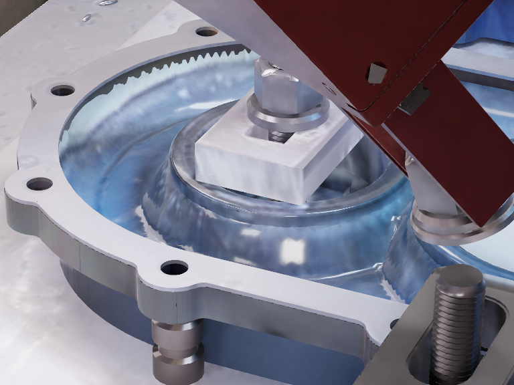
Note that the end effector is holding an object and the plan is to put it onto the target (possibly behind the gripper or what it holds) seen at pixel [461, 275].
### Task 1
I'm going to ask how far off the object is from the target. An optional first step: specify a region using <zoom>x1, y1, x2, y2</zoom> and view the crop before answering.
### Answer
<zoom>354, 150, 514, 310</zoom>
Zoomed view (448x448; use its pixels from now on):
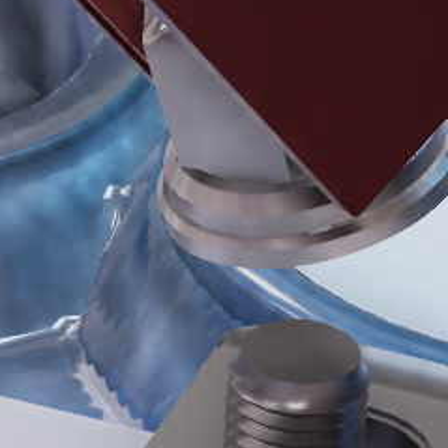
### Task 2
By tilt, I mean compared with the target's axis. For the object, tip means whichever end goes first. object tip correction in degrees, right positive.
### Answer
-17
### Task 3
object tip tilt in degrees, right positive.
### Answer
17
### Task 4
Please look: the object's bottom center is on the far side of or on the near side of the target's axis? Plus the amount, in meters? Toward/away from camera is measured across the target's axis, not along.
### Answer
0.0000 m
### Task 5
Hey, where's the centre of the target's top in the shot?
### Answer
(300, 351)
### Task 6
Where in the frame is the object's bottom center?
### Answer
(314, 177)
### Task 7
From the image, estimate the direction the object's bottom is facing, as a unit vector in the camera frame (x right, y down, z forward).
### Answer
[0.29, 0.83, 0.48]
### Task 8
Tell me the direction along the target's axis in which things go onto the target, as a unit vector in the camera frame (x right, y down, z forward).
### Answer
[-0.01, 0.86, 0.51]
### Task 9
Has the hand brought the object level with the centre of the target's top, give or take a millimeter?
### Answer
No
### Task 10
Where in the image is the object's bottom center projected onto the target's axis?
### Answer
(312, 177)
